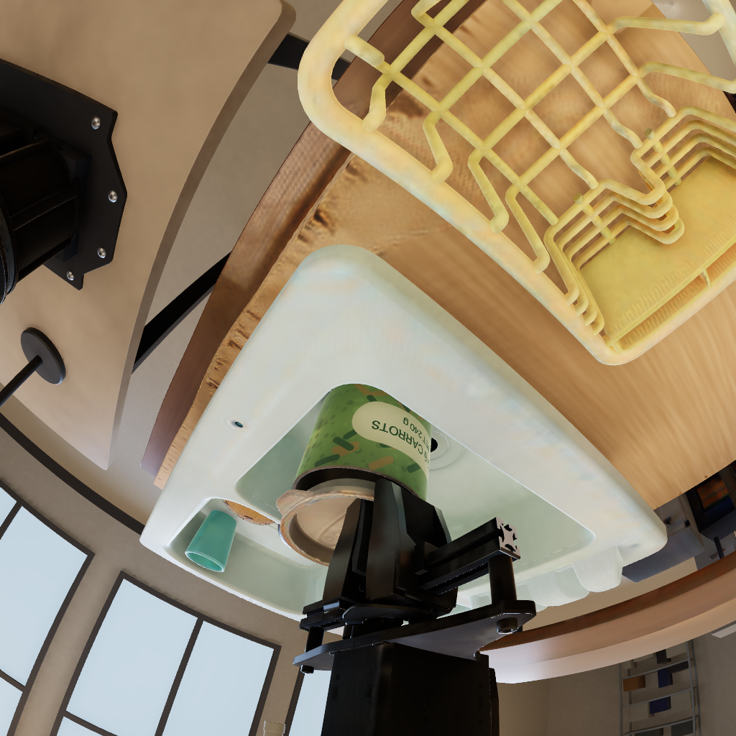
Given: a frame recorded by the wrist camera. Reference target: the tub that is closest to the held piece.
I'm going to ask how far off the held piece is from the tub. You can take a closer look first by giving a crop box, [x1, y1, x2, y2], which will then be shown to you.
[250, 360, 520, 630]
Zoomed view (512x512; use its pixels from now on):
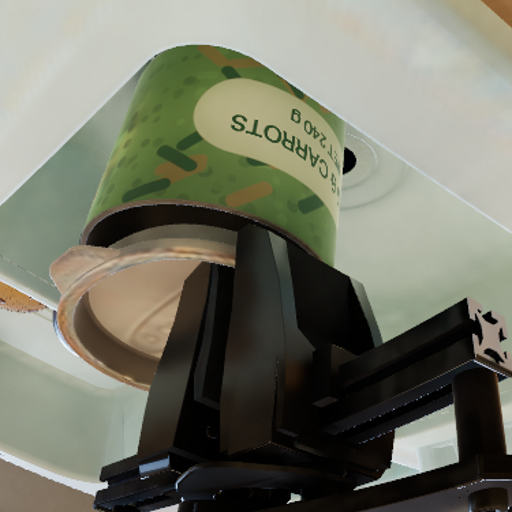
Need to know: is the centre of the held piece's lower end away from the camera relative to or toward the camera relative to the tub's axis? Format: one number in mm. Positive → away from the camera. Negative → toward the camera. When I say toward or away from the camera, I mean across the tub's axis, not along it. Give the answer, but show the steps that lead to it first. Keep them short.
Leading end at (195, 302), tub at (203, 277)
Gap along the axis ≈ 7.1 mm
Pushed straight in, it lands at (201, 277)
Its miss has a component of 0.3 px away from the camera
Scale that way ≈ 2.02 px/mm
Offset = 0.3 / 2.02 = 0.1 mm
Answer: 0.1
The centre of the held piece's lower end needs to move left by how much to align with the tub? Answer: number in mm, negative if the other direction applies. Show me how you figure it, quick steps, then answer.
Leading end at (195, 302), tub at (203, 277)
Gap along the axis ≈ 7.1 mm
Pushed straight in, it lands at (201, 277)
Its miss has a component of 1.9 px left
Scale that way ≈ 4.14 px/mm
Offset = 1.9 / 4.14 = 0.5 mm
Answer: -0.5
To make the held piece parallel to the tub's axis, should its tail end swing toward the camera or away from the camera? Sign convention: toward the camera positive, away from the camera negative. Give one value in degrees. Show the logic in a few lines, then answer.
If it were straight, the held piece would be seen about 62° from end-on
It's seen about 55° from end-on
Its tail end leans 62 - 55 = 7° toward the camera, so its leading end points away from the camera
Answer: -7
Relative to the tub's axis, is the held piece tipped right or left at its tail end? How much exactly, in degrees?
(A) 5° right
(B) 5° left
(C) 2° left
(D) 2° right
A
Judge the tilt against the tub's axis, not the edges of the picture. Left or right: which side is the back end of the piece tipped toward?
Right
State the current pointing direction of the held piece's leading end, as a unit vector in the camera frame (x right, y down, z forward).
[0.07, -0.52, 0.85]
